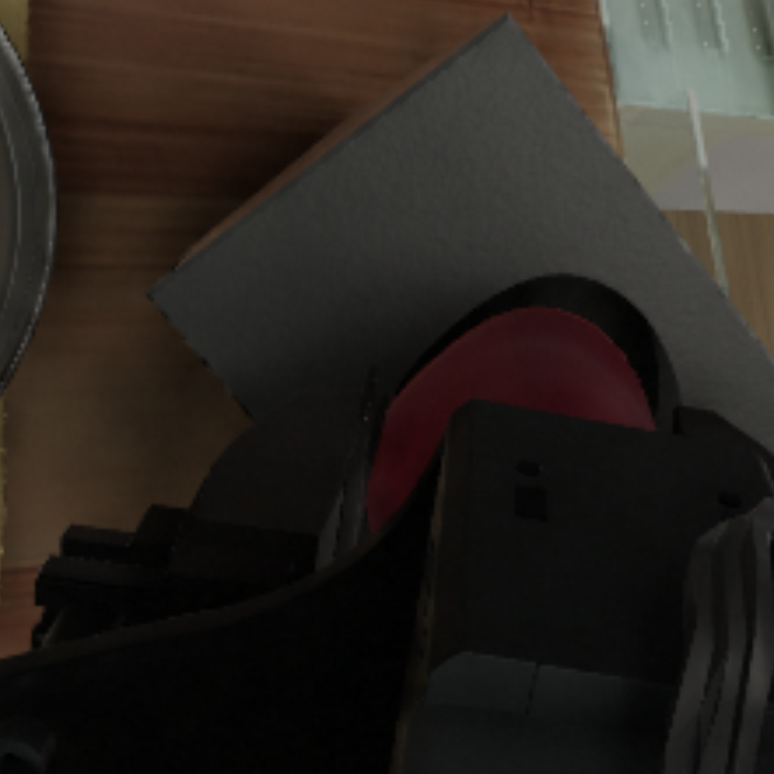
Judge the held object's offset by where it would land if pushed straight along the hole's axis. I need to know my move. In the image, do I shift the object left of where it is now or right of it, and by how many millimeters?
Right of it, 3.6 mm
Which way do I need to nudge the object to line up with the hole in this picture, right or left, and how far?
Right, 3.6 mm
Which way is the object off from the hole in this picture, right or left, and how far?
Left, 3.6 mm
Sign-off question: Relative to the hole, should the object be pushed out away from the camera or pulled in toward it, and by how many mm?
In toward the camera, 2.5 mm
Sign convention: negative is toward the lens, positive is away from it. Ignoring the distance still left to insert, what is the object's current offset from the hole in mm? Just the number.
2.5
